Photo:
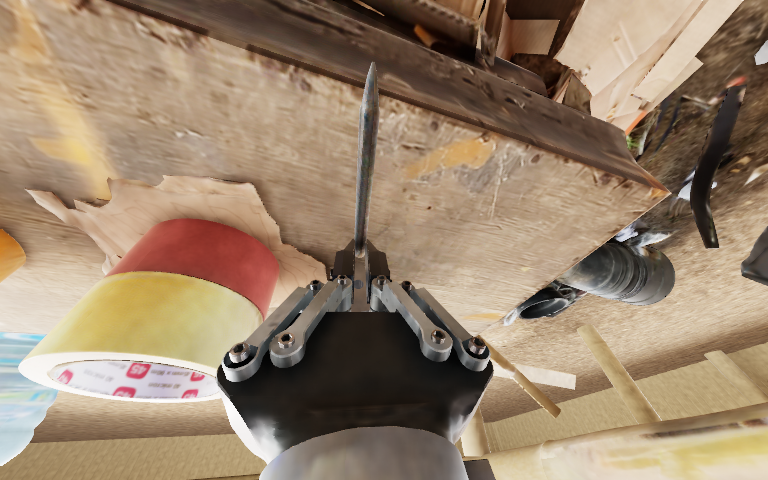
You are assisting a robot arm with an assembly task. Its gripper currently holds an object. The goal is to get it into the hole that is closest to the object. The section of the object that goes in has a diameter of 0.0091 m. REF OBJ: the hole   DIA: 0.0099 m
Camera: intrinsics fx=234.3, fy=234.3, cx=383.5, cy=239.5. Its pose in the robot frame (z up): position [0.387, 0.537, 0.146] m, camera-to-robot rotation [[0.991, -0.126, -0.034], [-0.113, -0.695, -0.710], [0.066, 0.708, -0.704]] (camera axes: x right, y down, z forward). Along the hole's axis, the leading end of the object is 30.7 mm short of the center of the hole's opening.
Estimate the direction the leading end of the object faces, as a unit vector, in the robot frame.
[-0.23, -0.96, -0.13]

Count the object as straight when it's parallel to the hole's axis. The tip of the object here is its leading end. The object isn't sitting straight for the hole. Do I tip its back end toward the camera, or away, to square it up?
Away

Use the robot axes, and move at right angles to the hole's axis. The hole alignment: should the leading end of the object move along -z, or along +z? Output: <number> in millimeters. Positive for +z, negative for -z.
8.8

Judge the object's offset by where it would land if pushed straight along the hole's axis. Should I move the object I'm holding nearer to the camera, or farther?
I should move it nearer.

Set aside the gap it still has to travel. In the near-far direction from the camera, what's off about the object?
It's too far from the camera.

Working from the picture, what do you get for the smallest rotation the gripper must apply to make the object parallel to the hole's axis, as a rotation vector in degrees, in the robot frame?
[-7, 2, -1]

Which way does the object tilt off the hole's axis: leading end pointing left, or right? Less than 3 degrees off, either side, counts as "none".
none

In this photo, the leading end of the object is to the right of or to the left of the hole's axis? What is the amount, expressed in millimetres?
Left, 1.0 mm
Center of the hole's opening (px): (358, 284)
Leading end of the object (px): (359, 254)
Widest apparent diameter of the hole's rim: 11 px
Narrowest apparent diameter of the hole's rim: 9 px
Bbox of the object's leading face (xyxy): [354, 249, 364, 258]
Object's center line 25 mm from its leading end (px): (360, 235)
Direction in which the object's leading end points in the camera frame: [-0.12, 0.61, 0.79]
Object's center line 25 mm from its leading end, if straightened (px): (361, 231)
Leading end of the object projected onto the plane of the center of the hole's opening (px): (357, 276)
